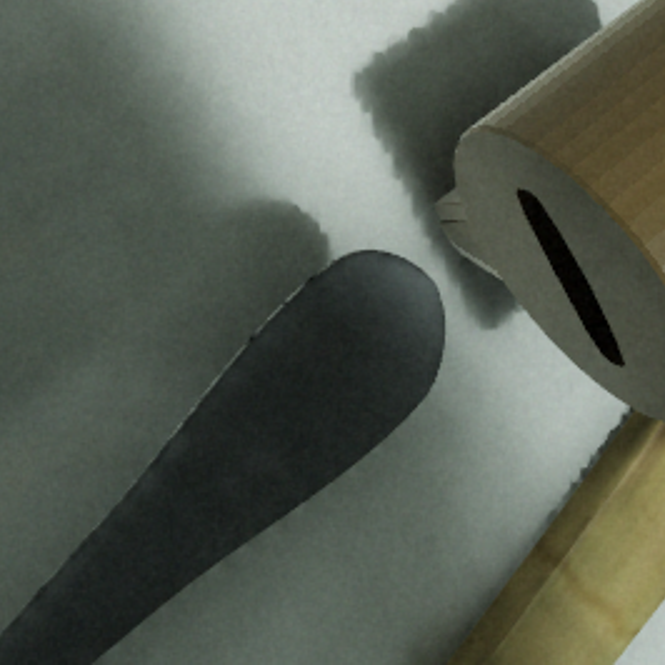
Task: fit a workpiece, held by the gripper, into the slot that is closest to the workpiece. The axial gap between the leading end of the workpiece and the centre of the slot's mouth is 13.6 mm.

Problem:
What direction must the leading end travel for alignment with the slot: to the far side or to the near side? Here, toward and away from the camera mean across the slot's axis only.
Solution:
Near side
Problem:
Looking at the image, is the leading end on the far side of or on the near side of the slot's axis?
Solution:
Far side
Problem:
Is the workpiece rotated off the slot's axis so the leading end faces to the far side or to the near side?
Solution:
Far side
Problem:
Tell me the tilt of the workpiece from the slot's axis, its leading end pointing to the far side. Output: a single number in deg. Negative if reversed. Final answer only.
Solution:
6
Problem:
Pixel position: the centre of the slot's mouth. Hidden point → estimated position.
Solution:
(573, 280)
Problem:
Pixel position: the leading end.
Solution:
(431, 283)
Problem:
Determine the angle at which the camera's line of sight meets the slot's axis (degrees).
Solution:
70°
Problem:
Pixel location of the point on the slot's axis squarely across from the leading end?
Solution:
(490, 349)
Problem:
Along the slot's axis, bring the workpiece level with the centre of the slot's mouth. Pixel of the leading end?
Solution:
(514, 217)
